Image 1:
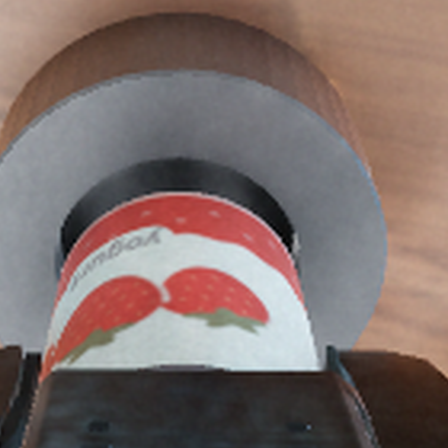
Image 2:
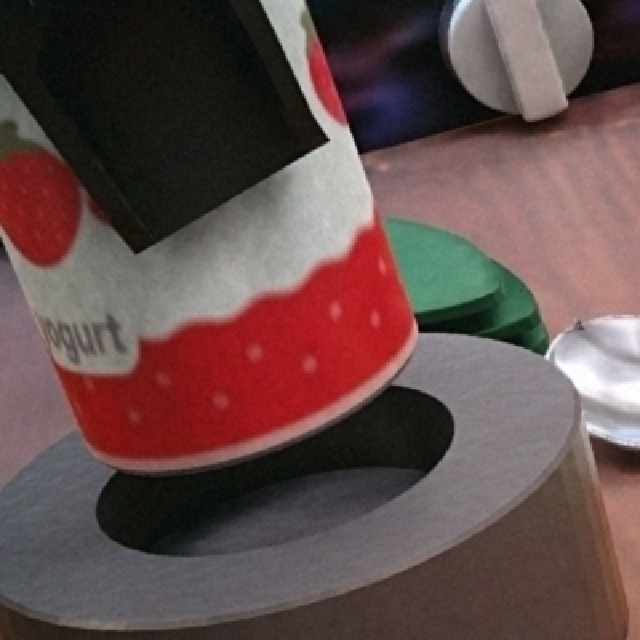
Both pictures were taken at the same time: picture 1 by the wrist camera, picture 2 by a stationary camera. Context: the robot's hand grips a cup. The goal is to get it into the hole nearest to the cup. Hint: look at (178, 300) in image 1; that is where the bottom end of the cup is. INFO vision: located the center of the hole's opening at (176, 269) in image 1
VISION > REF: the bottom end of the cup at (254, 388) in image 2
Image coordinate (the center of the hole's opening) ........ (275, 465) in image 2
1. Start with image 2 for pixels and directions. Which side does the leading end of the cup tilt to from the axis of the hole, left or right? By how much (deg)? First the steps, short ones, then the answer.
Leading end at (254, 388)
20 mm back along its center line: (202, 250)
If it were straight, that would be at (215, 246)
The difference has a component of 13.4 px left
At about 8.03 px/mm, that's 13.4 / 8.03 = 1.7 mm
Its rear end leans asin(1.7 / 20) = 5° that way, so its leading end points right
Final answer: Right, 5°
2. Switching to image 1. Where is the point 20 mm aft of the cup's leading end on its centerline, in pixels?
(179, 357)
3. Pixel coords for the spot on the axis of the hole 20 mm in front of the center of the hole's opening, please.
(176, 328)
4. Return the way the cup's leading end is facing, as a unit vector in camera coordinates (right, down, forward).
[0.03, -0.49, 0.87]
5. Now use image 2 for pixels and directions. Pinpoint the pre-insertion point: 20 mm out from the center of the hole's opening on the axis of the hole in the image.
(236, 326)
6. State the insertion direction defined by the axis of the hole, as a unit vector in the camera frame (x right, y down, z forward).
[0.20, 0.91, 0.37]
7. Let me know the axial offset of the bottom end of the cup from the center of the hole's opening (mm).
11.0 mm
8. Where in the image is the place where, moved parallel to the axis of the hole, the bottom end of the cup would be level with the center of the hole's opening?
(275, 464)
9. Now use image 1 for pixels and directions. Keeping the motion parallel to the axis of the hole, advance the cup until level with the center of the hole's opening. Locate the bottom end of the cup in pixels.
(178, 269)
